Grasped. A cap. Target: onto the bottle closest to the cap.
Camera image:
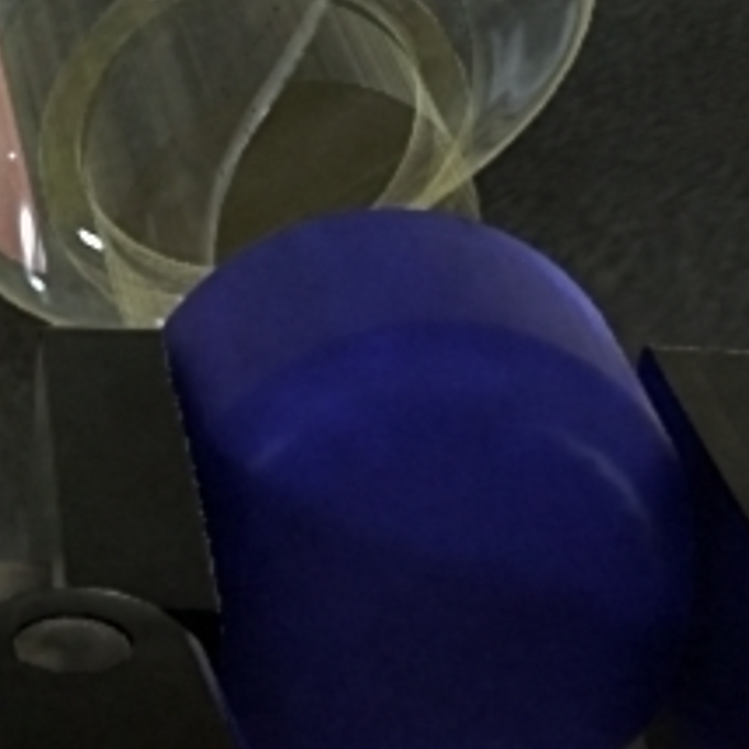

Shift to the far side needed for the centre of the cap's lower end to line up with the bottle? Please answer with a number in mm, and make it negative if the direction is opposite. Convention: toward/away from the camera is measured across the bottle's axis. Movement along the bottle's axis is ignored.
-0.5

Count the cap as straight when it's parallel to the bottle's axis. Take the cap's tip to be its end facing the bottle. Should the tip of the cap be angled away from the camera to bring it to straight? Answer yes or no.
no

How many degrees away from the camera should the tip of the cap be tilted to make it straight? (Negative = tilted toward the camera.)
-9°

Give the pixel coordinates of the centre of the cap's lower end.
(377, 449)

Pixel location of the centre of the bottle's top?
(297, 249)

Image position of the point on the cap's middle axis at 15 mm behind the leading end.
(422, 572)

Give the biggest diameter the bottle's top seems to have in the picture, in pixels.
377

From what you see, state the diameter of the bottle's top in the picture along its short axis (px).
318

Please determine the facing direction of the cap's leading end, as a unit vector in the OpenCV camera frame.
[-0.05, -0.24, 0.97]

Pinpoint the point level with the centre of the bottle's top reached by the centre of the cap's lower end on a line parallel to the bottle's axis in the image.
(302, 253)

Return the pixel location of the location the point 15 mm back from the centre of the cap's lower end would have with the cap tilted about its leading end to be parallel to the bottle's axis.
(437, 605)
